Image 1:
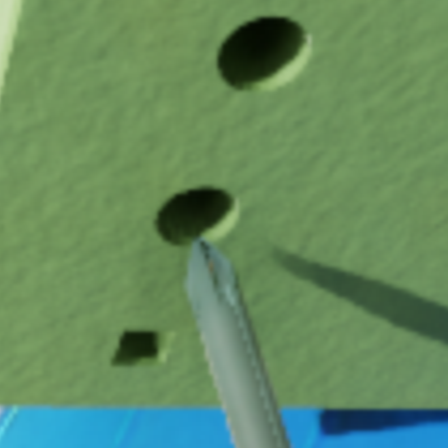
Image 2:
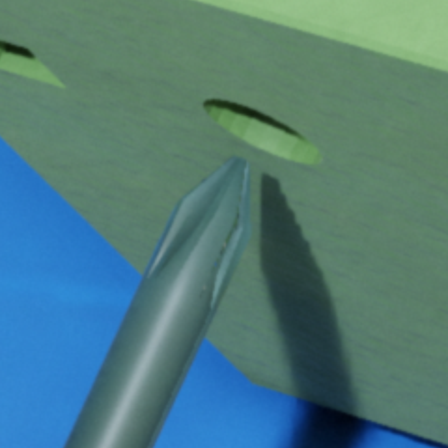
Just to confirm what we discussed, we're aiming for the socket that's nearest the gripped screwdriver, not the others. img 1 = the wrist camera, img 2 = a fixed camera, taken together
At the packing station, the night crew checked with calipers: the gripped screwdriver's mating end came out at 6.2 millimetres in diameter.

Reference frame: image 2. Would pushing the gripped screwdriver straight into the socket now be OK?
Yes. It's lined up and straight, so slide it straight in.
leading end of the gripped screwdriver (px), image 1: (199, 240)
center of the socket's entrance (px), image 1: (197, 217)
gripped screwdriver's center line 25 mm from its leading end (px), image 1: (258, 430)
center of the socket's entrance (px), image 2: (263, 131)
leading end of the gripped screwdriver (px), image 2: (241, 159)
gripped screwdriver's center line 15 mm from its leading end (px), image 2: (160, 336)
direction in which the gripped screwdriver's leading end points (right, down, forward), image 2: [0.41, -0.88, 0.23]
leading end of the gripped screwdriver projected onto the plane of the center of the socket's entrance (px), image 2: (256, 128)
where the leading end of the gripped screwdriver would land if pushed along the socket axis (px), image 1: (193, 219)
